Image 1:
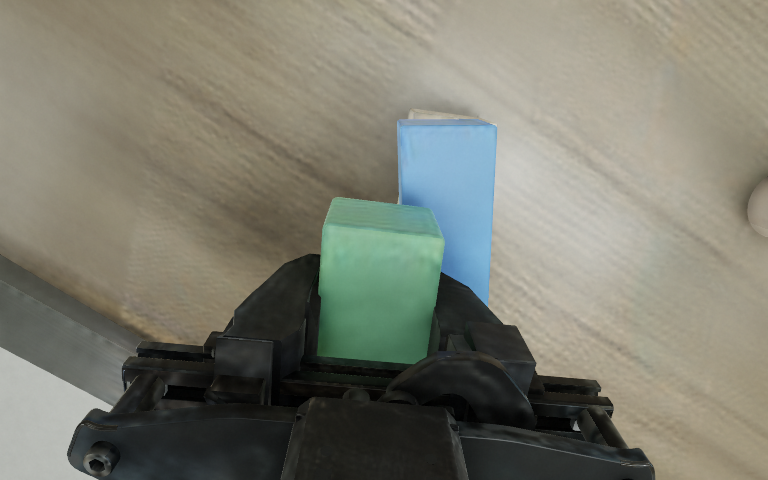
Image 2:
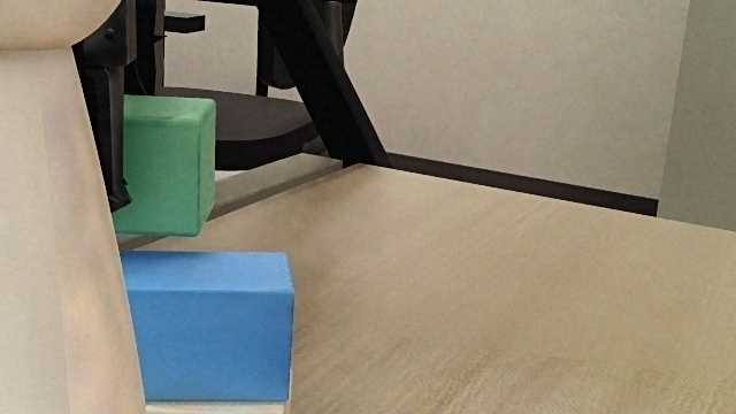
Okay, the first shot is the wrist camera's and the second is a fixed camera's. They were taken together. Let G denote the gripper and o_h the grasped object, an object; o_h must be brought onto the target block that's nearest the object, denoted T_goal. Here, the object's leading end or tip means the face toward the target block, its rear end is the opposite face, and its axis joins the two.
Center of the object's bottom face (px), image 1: [373, 293]
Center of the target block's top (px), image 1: [448, 222]
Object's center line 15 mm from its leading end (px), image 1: [372, 314]
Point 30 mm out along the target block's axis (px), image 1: [463, 253]
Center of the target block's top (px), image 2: [171, 268]
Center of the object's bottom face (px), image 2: [95, 216]
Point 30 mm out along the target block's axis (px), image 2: [174, 147]
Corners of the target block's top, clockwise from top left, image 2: [53, 247], [287, 251], [298, 290], [36, 288]
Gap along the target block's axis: 5.6 mm
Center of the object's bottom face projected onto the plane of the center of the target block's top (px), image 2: [95, 237]
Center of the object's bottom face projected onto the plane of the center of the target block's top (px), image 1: [373, 286]

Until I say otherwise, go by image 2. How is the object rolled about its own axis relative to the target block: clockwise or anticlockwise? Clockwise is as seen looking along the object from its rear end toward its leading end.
Clockwise

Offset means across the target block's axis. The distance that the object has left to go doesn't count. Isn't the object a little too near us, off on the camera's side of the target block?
No

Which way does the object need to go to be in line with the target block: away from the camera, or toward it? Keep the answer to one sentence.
It needs to go toward the camera.

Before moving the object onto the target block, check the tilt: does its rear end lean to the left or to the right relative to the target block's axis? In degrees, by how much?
Left, 1 deg

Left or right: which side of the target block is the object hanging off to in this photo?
left

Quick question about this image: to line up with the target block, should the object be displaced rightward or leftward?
It should be displaced rightward.

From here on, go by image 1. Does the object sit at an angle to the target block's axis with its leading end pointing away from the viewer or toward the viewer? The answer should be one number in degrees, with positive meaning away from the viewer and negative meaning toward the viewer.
-1
